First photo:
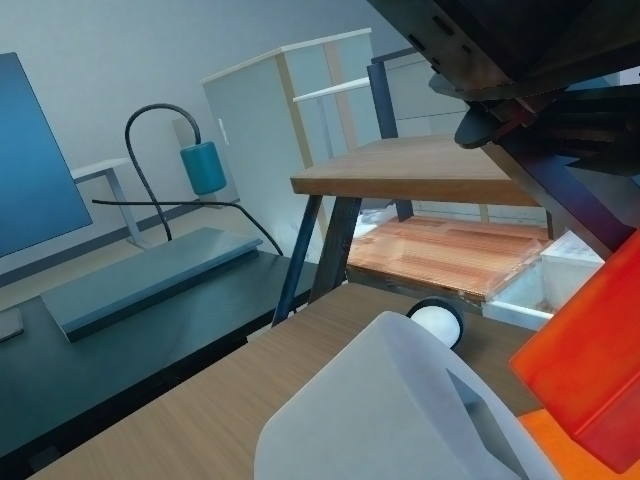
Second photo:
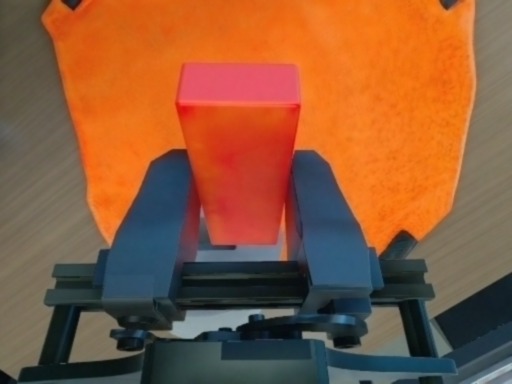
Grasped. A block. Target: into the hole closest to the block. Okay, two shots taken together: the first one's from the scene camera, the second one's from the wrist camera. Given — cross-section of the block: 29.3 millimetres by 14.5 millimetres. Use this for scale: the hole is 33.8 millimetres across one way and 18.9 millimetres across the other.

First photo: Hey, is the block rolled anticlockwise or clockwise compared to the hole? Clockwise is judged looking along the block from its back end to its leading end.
Clockwise

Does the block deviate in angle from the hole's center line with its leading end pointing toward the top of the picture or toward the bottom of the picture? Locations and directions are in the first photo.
Down

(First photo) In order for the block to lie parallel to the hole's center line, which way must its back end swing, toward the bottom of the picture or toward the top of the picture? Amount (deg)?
Down, 5.2°

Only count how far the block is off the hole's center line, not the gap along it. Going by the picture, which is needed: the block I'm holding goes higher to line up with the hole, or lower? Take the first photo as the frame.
higher

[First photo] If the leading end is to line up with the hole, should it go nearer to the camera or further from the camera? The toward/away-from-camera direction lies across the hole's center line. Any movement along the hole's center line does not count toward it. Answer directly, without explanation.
Further

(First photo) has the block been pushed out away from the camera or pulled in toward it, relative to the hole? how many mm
pulled in toward the camera, 20.2 mm
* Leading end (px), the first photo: (555, 413)
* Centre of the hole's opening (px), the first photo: (484, 420)
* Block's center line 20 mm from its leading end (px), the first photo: (622, 349)
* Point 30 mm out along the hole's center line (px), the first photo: (570, 351)
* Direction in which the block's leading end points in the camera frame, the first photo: [-0.62, 0.76, 0.18]
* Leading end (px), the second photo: (244, 230)
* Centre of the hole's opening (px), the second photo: (202, 233)
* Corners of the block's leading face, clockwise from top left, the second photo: (213, 216), (276, 216), (277, 246), (211, 245)
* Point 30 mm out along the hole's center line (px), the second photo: (199, 201)
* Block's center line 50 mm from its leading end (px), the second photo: (242, 168)
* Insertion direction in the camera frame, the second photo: [-0.07, 0.56, 0.82]
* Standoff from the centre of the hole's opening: 0.0184 m
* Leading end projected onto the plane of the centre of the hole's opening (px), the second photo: (242, 248)
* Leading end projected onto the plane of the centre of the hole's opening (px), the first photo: (493, 462)

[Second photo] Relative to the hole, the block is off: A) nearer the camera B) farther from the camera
A

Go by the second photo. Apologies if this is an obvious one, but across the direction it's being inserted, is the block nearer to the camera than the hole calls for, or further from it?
nearer
